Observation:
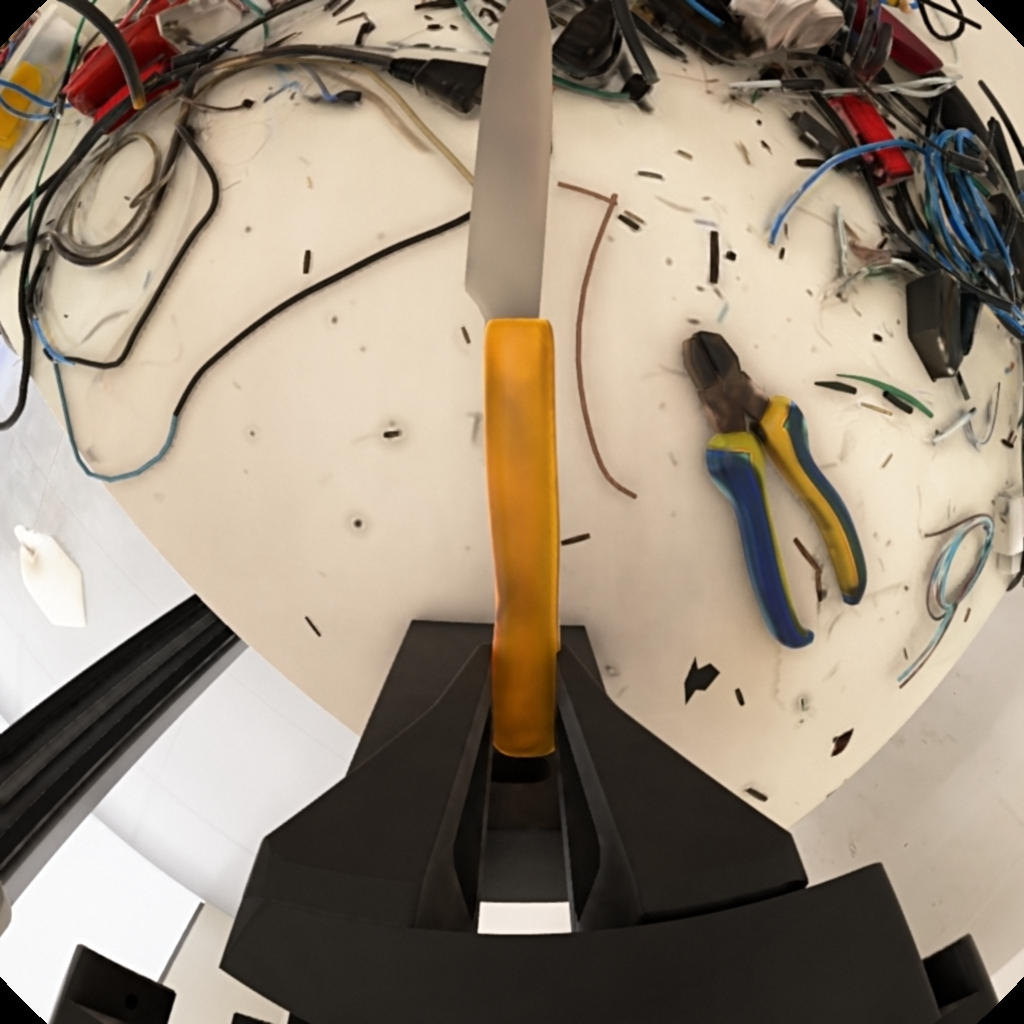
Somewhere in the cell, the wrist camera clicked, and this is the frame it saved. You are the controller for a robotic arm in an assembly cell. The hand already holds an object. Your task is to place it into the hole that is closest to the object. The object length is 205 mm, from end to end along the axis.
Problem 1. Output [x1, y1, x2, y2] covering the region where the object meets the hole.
[370, 510, 680, 820]
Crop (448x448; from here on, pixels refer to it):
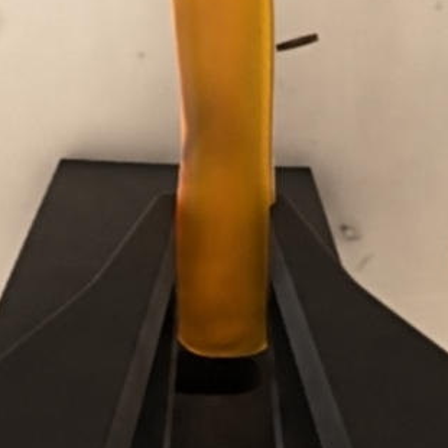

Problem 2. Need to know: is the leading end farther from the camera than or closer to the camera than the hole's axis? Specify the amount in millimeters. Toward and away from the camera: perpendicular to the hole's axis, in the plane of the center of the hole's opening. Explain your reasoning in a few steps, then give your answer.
Leading end at (225, 347), hole at (206, 372)
Gap along the axis ≈ 4.8 mm
Pushed straight in, it lands at (224, 365)
Its miss has a component of 7.5 px farther from the camera
Scale that way ≈ 3.59 px/mm
Offset = 7.5 / 3.59 = 2.1 mm
Final answer: farther, 2.1 mm

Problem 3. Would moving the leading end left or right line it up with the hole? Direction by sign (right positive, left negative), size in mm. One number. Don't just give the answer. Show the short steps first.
Leading end at (225, 347), hole at (206, 372)
Gap along the axis ≈ 4.8 mm
Pushed straight in, it lands at (224, 365)
Its miss has a component of 17.1 px right
Scale that way ≈ 5.5 px/mm
Offset = 17.1 / 5.5 = 3.1 mm
Final answer: -3.1

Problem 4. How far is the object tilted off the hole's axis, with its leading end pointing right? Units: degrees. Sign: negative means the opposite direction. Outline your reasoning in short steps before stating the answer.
Leading end at (225, 347)
50 mm back along its center line: (223, 90)
If it were straight, that would be at (241, 90)
The difference has a component of 17.8 px left
At about 6.71 px/mm, that's 17.8 / 6.71 = 2.7 mm
Its rear end leans asin(2.7 / 50) = 3° that way, so its leading end points right
Final answer: 3
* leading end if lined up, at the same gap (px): (207, 353)
